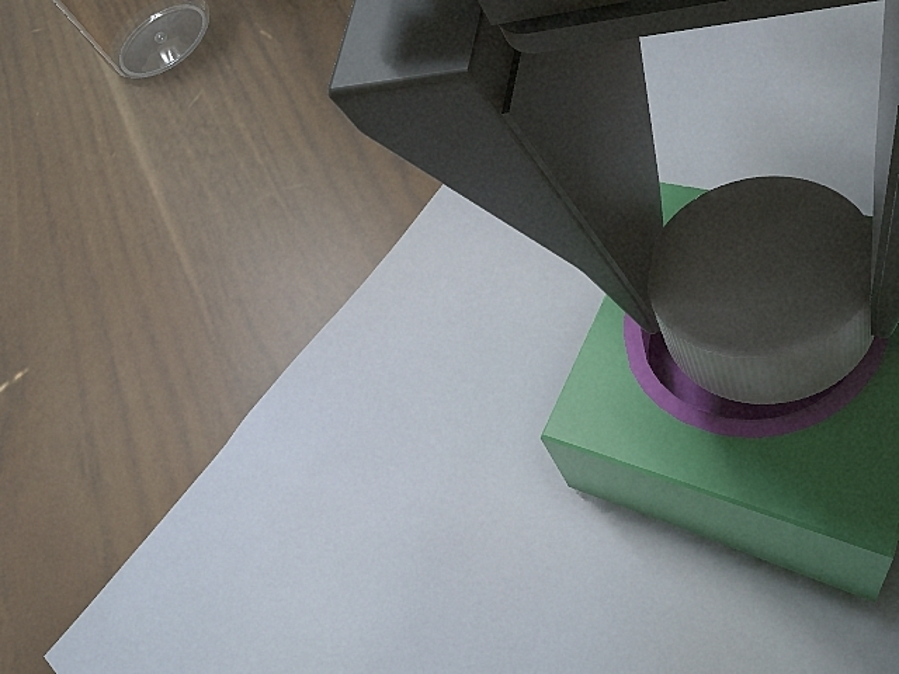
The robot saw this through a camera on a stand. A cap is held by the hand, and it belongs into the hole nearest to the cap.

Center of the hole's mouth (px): (749, 321)
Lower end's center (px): (770, 318)
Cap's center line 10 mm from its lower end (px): (764, 288)
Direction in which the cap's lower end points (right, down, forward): [0.39, 0.50, 0.78]
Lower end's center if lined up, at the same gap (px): (749, 316)
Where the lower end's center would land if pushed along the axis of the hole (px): (770, 322)

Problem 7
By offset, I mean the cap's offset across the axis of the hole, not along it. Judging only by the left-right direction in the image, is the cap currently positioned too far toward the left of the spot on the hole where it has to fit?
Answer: No

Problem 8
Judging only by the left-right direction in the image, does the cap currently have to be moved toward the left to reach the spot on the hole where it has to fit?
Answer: Yes

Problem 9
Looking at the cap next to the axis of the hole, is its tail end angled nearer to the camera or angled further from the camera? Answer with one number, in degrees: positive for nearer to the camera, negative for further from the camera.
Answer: -0.4

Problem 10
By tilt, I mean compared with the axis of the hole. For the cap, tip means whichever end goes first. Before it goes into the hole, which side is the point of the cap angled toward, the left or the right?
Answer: It's angled toward the right.

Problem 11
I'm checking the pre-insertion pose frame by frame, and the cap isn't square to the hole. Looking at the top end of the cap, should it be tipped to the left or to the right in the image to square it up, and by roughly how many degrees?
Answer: To the right, about 4.6°

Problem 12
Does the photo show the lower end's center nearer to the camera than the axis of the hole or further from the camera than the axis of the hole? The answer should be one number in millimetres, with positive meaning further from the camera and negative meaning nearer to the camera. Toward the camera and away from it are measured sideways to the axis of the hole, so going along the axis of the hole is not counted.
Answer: -1
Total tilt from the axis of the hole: 4.6 degrees
